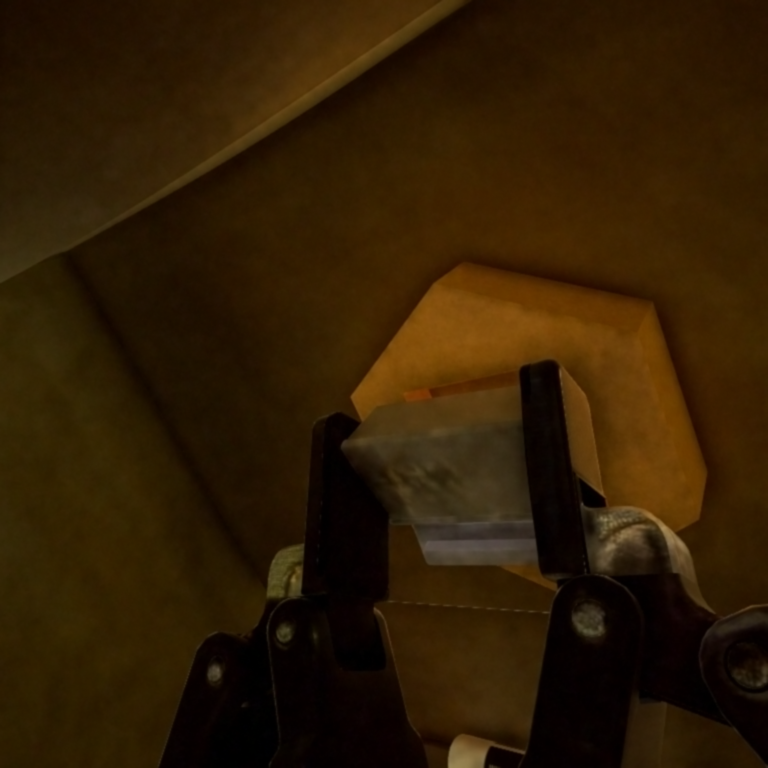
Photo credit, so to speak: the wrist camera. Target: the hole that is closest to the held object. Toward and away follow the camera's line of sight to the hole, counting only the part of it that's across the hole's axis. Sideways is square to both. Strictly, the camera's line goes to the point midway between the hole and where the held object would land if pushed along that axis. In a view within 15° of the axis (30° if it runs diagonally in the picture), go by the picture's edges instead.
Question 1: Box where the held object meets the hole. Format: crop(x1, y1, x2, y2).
crop(340, 170, 760, 590)
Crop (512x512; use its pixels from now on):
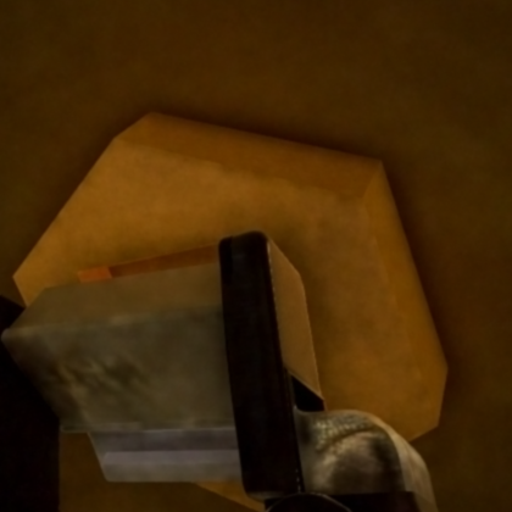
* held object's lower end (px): [174, 368]
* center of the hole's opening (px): [197, 343]
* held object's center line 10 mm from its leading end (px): [160, 399]
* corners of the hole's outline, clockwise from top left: [76, 271], [261, 232], [332, 422], [147, 430]
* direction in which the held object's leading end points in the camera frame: [0.39, -0.43, 0.82]
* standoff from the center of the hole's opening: 16.8 mm
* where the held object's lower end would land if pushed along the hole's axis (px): [205, 324]
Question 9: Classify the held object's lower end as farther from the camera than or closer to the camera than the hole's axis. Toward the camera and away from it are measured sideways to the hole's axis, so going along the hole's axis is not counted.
closer
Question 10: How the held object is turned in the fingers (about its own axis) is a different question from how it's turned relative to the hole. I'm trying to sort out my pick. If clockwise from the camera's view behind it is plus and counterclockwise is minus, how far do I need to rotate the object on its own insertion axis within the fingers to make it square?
-6°
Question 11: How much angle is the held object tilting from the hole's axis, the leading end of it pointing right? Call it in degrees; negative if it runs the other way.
-6
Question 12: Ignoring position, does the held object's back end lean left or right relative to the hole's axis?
right
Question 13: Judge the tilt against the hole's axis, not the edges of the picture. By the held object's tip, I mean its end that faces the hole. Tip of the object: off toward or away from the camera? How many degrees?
Away, 5°
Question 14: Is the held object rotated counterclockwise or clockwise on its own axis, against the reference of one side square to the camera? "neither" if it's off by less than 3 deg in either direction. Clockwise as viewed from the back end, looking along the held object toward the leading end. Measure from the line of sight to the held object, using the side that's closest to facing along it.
counterclockwise
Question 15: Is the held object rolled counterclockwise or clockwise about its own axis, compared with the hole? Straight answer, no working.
clockwise
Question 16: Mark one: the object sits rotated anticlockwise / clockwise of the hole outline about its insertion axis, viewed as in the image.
clockwise
